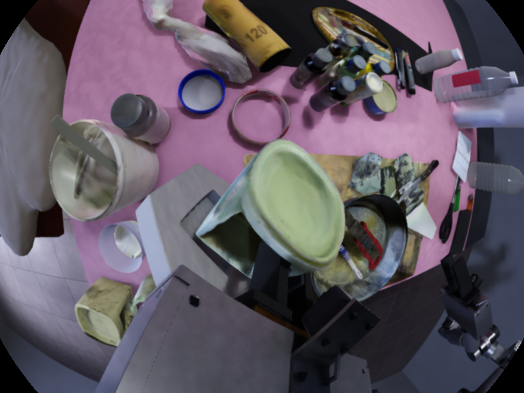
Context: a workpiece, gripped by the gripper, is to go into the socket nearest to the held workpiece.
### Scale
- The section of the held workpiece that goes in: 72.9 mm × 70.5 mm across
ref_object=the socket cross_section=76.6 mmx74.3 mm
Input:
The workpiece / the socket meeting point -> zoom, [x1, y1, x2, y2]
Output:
[120, 153, 360, 393]
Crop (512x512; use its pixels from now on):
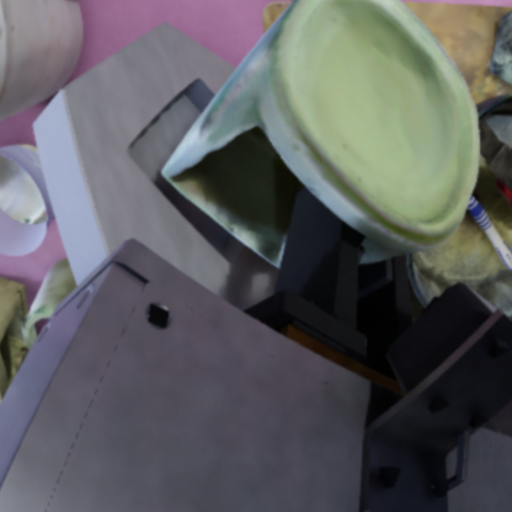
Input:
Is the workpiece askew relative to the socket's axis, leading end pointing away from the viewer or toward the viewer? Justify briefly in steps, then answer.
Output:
If it were straight, the workpiece would be seen about 51° from end-on
It's seen about 34° from end-on
Its tail end leans 51 - 34 = 17° toward the viewer, so its leading end points away from the viewer
=> away
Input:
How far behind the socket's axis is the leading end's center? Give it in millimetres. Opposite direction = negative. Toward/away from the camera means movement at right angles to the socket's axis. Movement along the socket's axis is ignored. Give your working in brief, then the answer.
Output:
Leading end at [256, 167], socket at [213, 164]
Gap along the axis ≈ 30.5 mm
Pushed straight in, it lands at [214, 188]
Its miss has a component of 10.5 px toward the viewer
Scale that way ≈ 1.38 px/mm
Offset = 10.5 / 1.38 = 7.6 mm
=> -7.6
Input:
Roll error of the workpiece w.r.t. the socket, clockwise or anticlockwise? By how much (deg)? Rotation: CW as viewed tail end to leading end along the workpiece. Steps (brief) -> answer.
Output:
Across its leading end, its midline runs from [199, 116] to [310, 212]
Matched to the socket, that would run from [203, 111] to [307, 218]
So it's rolled about 5° anticlockwise
=> 5° anticlockwise
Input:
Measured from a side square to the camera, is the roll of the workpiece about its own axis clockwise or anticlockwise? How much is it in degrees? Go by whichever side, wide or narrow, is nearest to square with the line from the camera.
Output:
27° anticlockwise
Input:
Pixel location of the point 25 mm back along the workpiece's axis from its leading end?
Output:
[287, 152]
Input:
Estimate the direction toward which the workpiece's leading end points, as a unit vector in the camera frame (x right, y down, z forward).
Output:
[-0.58, 0.37, 0.72]
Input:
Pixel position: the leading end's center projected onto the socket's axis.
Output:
[254, 141]
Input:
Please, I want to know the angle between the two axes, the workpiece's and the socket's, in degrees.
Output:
17
